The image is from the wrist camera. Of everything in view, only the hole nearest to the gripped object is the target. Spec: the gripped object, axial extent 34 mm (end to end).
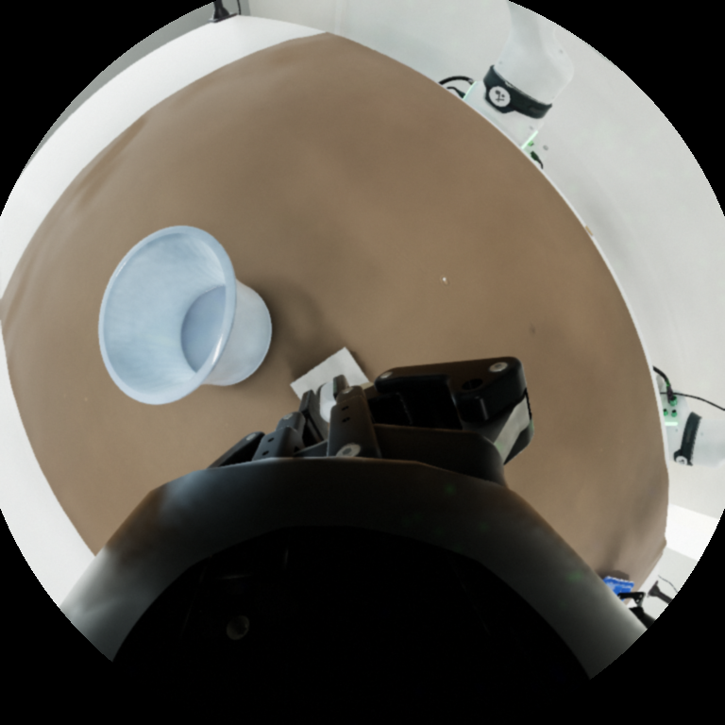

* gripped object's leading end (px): [332, 392]
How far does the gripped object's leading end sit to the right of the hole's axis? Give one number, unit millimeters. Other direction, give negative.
2.7
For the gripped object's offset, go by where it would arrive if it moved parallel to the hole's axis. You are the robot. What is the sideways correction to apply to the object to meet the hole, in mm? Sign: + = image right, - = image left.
-2.7 mm
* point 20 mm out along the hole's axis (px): [328, 397]
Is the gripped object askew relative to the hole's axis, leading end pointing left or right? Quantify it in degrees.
1 degree left
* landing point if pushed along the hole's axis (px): [332, 391]
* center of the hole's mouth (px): [328, 394]
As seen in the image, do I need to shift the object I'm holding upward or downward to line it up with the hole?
downward
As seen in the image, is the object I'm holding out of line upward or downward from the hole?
upward
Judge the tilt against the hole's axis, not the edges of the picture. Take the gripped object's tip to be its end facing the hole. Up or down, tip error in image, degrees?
Up 14°
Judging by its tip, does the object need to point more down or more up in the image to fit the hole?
down
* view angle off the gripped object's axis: 19 degrees
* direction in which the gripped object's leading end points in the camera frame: [-0.13, -0.21, 0.97]
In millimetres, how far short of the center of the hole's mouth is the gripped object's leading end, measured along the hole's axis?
Unclear when looking along the axis: about 0 to 10 mm. A side view would settle it.
